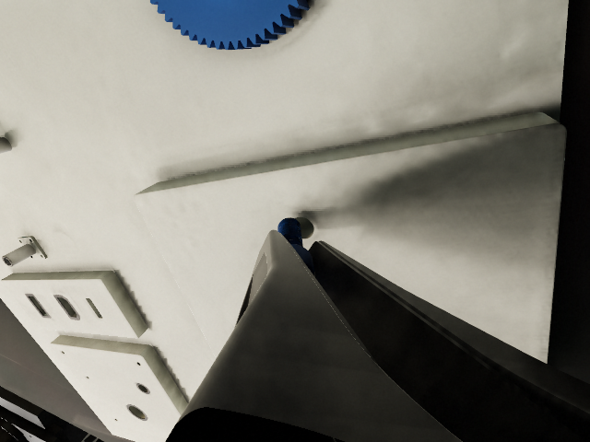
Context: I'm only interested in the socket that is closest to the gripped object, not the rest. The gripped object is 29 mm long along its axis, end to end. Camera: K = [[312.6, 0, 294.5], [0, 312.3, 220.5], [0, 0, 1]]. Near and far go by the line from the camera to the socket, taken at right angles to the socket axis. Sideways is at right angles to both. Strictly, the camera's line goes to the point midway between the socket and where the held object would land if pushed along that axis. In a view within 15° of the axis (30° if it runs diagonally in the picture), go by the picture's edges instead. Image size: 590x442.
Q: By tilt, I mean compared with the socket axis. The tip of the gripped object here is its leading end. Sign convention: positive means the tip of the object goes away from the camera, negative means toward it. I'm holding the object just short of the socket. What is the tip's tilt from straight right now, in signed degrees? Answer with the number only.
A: 12
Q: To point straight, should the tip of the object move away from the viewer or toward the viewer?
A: toward
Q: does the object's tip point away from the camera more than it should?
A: yes
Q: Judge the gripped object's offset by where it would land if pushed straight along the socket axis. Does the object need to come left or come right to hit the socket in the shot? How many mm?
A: Right, 4 mm
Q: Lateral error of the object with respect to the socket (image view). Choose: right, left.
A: Left
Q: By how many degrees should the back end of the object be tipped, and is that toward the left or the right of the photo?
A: 19°, toward the left.
